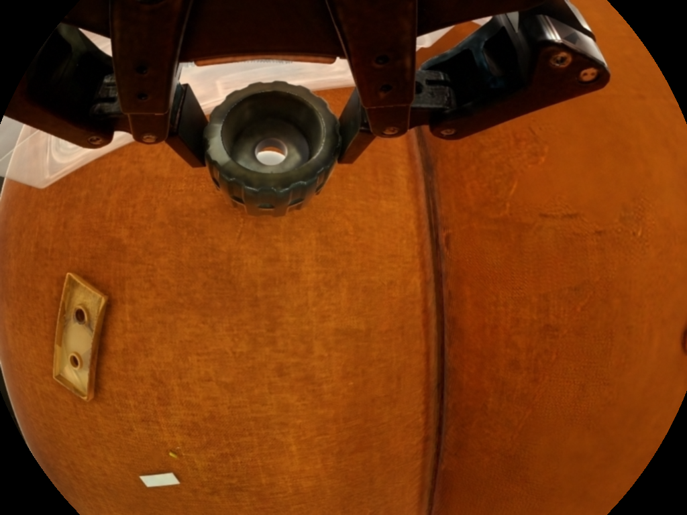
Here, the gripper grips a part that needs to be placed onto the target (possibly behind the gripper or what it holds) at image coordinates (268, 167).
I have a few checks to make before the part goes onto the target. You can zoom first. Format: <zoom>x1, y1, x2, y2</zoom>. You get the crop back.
<zoom>150, 50, 360, 260</zoom>
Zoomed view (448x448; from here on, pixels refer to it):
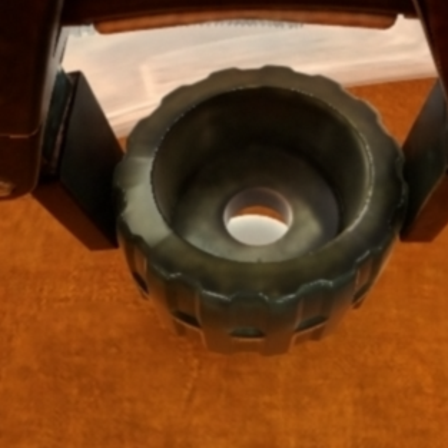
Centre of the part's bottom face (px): (256, 235)
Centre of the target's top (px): (252, 250)
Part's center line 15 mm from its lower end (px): (259, 203)
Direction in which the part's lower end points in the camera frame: [-0.29, 0.10, 0.95]
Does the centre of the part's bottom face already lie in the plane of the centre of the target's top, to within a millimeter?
No
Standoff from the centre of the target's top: 12.6 mm
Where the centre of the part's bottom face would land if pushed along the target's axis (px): (254, 258)
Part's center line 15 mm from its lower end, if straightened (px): (260, 203)
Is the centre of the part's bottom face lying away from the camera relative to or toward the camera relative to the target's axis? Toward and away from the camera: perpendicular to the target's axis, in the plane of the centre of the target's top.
Toward
